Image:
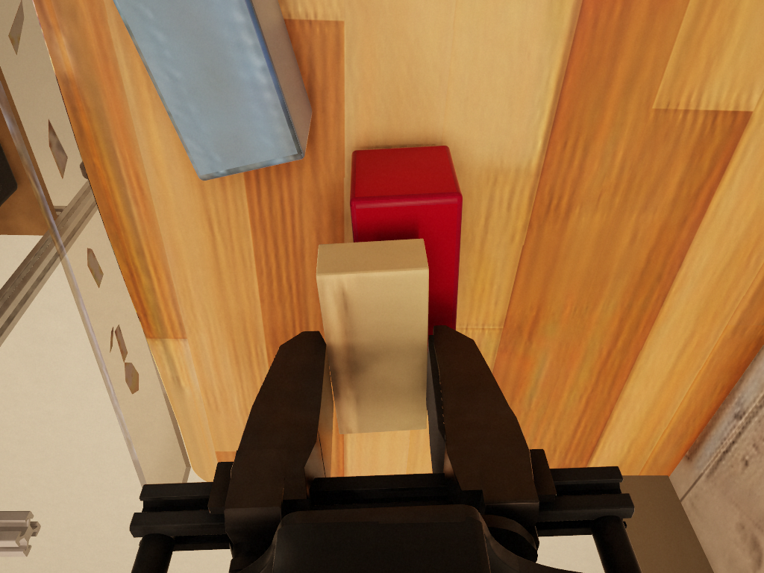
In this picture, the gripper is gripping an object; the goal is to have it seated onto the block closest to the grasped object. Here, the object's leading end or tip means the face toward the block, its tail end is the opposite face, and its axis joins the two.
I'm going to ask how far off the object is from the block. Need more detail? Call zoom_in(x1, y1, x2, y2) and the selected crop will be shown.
zoom_in(200, 180, 520, 500)
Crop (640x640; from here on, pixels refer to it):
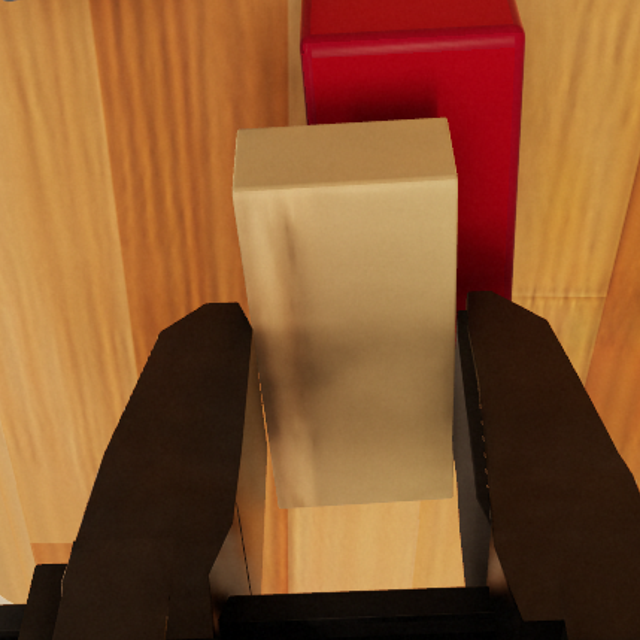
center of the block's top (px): (416, 223)
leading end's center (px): (353, 299)
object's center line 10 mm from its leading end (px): (356, 352)
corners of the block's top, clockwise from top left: (296, 44), (529, 32), (511, 365), (327, 374)
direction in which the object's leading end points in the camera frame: [-0.04, -0.63, 0.77]
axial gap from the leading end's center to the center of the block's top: 10.6 mm
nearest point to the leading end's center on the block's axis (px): (421, 273)
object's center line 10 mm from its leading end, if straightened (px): (354, 351)
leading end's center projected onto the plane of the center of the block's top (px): (352, 248)
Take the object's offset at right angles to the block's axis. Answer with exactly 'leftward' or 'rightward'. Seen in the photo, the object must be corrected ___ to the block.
rightward
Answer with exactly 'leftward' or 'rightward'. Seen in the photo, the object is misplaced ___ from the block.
leftward
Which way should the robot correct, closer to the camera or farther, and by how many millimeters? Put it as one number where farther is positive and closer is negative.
-3.9 mm
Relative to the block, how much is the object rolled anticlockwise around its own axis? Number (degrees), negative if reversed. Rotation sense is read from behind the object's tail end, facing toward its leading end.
0
